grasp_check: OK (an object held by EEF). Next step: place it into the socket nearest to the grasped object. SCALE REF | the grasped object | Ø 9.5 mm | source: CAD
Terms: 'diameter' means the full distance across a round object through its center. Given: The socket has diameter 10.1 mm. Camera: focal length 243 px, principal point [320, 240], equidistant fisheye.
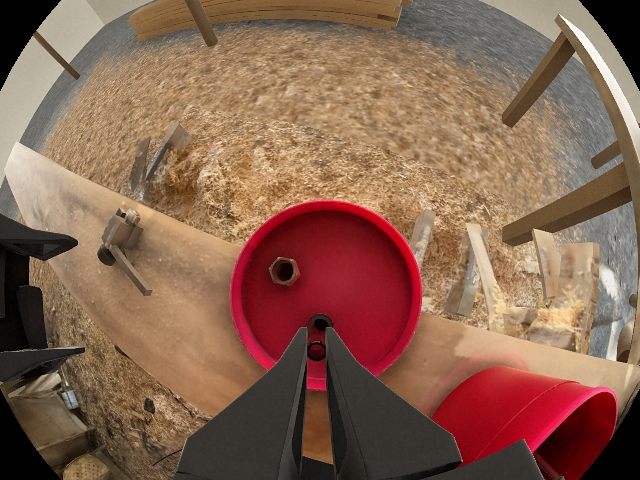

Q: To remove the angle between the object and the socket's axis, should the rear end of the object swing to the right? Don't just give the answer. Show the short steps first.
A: Leading end at [316, 344]
10 mm back along its center line: [316, 348]
If it were straight, that would be at [314, 348]
The difference has a component of 2.1 px to the right
At about 2.16 px/mm, that's 2.1 / 2.16 = 1.0 mm
Its rear end leans asin(1.0 / 10) = 6° that way, so its leading end points to the left
So: No
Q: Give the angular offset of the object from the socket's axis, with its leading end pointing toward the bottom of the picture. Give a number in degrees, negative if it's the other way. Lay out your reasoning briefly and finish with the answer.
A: Leading end at [316, 344]
10 mm back along its center line: [316, 348]
If it were straight, that would be at [314, 348]
The difference has a component of 0.3 px toward the bottom of the picture
At about 2.04 px/mm, that's 0.3 / 2.04 = 0.1 mm
Its rear end leans asin(0.1 / 10) = 1° that way, so its leading end points toward the top of the picture
So: -1
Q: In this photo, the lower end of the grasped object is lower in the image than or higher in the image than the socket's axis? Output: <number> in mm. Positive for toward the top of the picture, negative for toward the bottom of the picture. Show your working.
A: Leading end at [316, 344], socket at [319, 327]
Gap along the axis ≈ 17.8 mm
Pushed straight in, it lands at [319, 337]
Its miss has a component of 10.3 px toward the bottom of the picture
Scale that way ≈ 1.68 px/mm
Offset = 10.3 / 1.68 = 6.1 mm
So: -6.1
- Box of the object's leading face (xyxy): [306, 334, 325, 353]
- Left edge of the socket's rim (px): [310, 327]
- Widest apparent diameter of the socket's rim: 18 px
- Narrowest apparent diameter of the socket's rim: 17 px
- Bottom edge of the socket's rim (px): [319, 336]
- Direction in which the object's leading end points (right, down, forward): [-0.02, 0.20, 0.98]
